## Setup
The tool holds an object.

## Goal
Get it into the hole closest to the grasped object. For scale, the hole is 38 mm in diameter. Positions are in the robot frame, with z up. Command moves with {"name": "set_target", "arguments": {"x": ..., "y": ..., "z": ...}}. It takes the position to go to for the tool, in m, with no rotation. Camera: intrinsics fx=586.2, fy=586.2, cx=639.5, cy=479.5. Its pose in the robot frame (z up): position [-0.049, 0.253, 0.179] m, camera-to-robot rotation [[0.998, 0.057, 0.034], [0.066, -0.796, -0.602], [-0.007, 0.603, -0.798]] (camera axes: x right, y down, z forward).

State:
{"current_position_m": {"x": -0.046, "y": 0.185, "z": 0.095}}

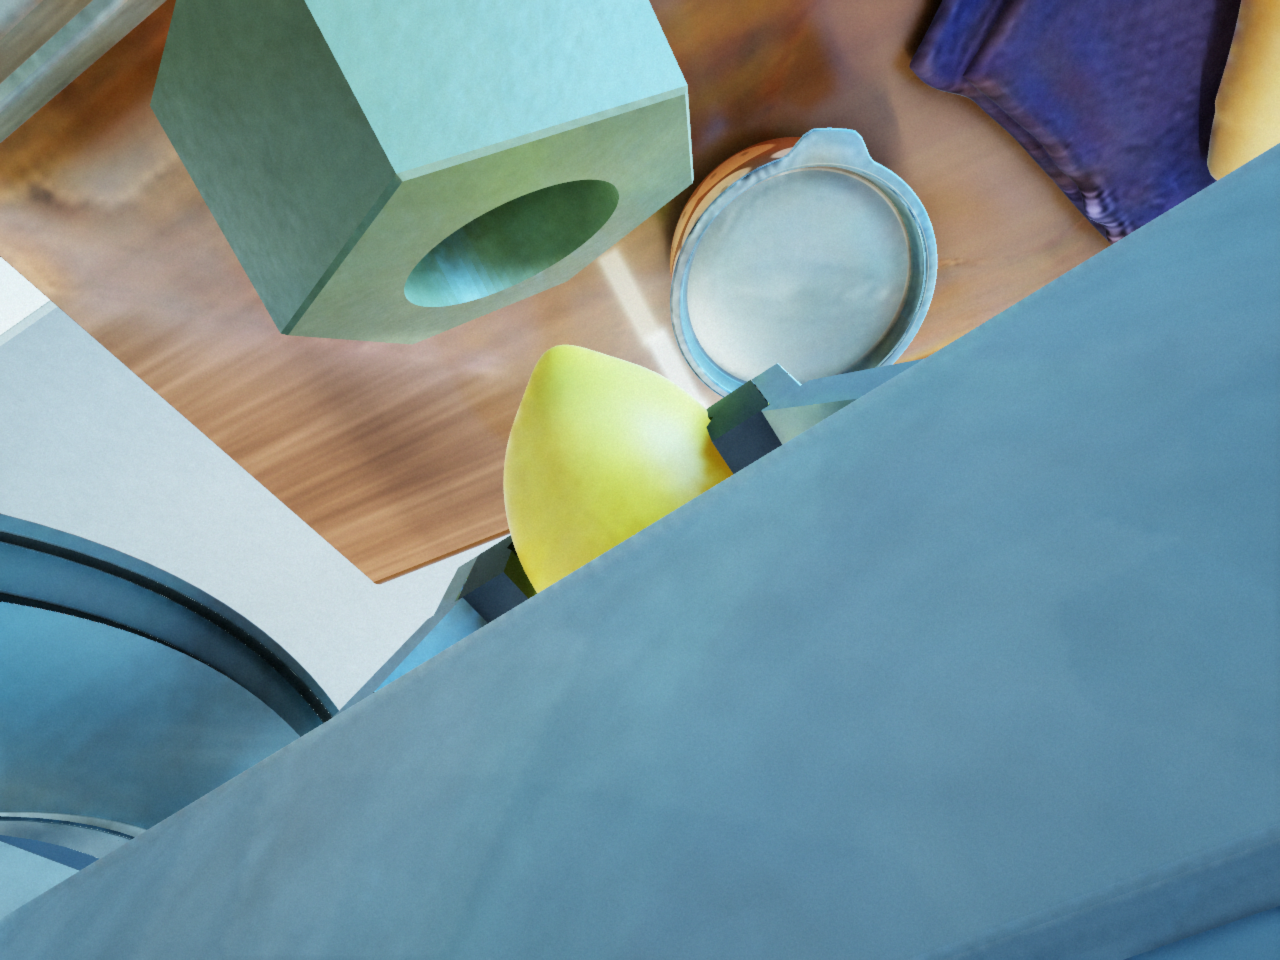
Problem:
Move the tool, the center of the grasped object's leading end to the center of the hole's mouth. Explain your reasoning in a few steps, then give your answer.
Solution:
Now at {"x": -0.046, "y": 0.185, "z": 0.095}
Move by {"x": -0.007, "y": 0.013, "z": -0.008}
x: -0.046 - 0.007 = -0.053
y: 0.185 + 0.013 = 0.198
z: 0.095 - 0.008 = 0.087
So: {"name": "set_target", "arguments": {"x": -0.053, "y": 0.198, "z": 0.087}}

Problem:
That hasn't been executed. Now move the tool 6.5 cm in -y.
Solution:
{"name": "set_target", "arguments": {"x": -0.046, "y": 0.120, "z": 0.095}}
